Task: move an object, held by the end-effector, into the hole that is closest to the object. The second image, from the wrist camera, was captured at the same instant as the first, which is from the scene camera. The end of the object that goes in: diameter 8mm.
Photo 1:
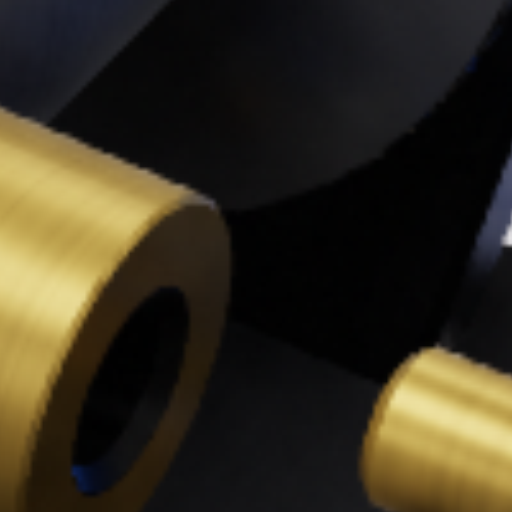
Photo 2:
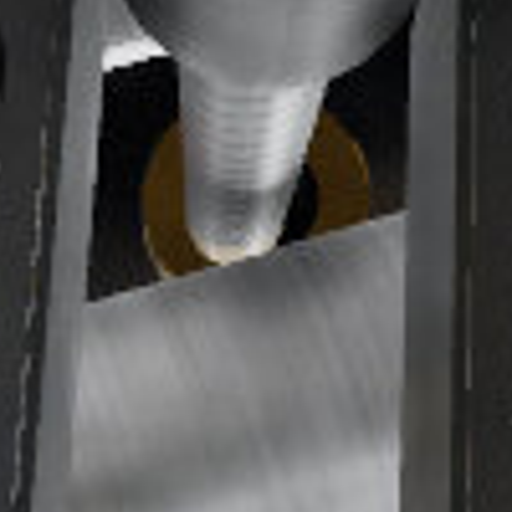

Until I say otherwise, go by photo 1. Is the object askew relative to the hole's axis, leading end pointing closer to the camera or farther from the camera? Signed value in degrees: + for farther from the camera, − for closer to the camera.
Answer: 1
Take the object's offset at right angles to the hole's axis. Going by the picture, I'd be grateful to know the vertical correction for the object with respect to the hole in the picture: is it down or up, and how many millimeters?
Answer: Down, 3.9 mm
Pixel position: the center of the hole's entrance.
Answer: [130, 390]
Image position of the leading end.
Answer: [391, 421]
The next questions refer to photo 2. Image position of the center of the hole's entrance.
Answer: [256, 198]
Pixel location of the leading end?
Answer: [234, 218]
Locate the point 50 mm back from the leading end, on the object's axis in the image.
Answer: [242, 157]
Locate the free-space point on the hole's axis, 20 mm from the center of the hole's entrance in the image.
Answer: [261, 165]
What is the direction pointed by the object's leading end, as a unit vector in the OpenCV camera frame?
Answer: [-0.04, 0.15, 0.99]
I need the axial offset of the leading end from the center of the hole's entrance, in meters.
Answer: 0.0126 m
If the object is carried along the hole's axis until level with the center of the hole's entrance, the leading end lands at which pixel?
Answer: [232, 236]
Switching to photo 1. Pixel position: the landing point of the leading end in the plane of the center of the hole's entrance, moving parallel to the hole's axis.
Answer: [164, 317]
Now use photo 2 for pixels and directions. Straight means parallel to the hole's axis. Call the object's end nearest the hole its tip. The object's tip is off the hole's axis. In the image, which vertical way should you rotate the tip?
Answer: Down
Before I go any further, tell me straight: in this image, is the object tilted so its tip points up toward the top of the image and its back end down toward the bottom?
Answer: Yes
